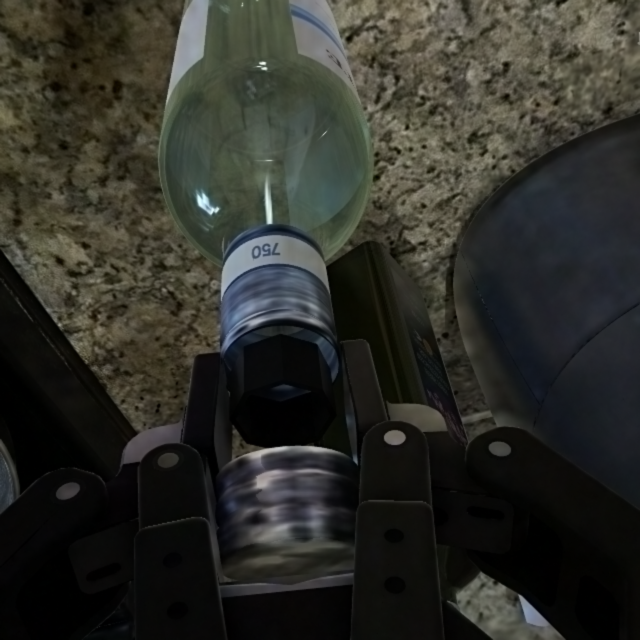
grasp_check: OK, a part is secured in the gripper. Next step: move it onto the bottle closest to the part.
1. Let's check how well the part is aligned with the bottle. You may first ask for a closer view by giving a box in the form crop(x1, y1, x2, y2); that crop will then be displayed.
crop(110, 290, 460, 640)
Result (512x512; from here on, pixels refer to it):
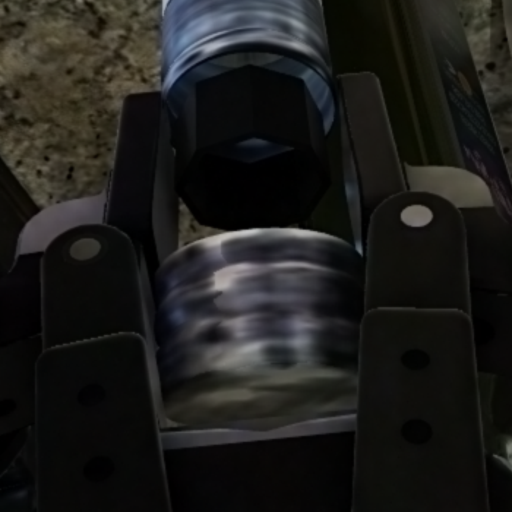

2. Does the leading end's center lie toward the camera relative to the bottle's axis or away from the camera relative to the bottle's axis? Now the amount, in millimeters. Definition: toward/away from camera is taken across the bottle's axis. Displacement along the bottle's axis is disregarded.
toward, 2.5 mm

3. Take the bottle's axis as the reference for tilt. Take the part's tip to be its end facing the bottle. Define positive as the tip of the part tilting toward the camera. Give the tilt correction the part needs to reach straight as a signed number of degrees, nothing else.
-15

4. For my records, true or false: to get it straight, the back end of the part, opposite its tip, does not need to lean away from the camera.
True
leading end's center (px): x=260, y=270
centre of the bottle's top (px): x=254, y=185
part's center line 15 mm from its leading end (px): x=266, y=378
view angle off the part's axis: 68 degrees
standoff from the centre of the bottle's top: 18.1 mm
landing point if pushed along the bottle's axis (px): x=253, y=174
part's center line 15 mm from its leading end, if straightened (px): x=266, y=365
